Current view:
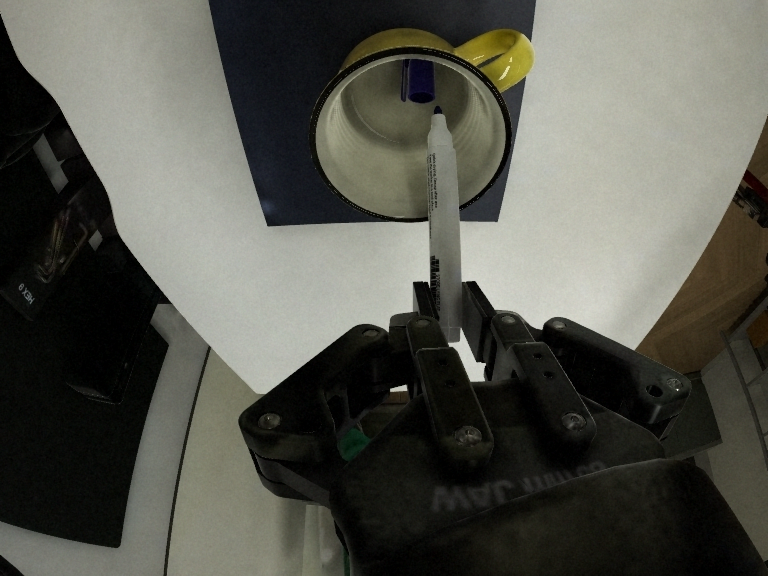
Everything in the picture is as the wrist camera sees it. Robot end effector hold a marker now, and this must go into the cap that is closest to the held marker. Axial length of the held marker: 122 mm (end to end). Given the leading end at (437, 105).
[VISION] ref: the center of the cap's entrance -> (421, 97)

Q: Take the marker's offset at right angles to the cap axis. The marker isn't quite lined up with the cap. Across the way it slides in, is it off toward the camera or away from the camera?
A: toward
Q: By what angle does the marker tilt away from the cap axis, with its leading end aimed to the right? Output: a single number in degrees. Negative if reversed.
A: -3
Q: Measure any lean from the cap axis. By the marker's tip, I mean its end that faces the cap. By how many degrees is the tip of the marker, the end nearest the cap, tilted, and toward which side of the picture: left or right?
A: 3° to the left
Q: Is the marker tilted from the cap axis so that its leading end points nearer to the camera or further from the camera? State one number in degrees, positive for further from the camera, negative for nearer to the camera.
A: +7
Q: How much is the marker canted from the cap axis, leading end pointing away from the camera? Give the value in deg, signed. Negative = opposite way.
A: +7
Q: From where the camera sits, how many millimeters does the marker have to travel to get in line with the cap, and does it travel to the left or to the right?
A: 9 mm, to the left
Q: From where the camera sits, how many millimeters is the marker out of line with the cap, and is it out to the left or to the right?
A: 9 mm, to the right
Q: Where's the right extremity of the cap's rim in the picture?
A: (433, 97)
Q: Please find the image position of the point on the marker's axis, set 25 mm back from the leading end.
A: (440, 145)
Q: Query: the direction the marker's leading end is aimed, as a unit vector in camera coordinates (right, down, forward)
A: [0.00, -1.00, 0.09]
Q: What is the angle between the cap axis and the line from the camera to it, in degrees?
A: 62
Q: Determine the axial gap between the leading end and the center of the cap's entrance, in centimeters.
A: 1.0
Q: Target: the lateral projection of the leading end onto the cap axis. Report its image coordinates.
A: (421, 112)
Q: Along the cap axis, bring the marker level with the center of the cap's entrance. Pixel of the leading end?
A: (437, 90)
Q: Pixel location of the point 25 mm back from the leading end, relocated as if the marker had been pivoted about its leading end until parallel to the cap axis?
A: (437, 148)
